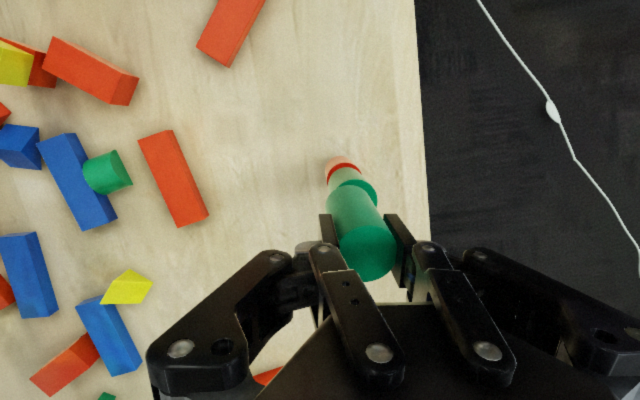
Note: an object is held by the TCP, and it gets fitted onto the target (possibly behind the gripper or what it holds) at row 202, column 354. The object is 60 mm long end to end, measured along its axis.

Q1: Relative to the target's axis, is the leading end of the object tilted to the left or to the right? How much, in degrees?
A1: 3° left

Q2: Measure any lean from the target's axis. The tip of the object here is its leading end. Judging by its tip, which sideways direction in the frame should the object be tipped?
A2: Right

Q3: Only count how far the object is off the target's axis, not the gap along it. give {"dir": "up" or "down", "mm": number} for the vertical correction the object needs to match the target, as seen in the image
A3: {"dir": "up", "mm": 2}

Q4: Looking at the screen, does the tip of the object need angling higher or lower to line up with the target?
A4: Lower
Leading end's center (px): (348, 207)
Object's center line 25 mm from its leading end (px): (354, 223)
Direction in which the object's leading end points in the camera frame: [-0.06, -0.35, 0.93]

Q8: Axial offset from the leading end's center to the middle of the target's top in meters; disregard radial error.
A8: Hard to tell from nearly end-on: about 0.000 to 0.020 m. A side view would help.
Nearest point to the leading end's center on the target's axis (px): (355, 203)
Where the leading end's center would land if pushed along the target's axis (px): (347, 205)
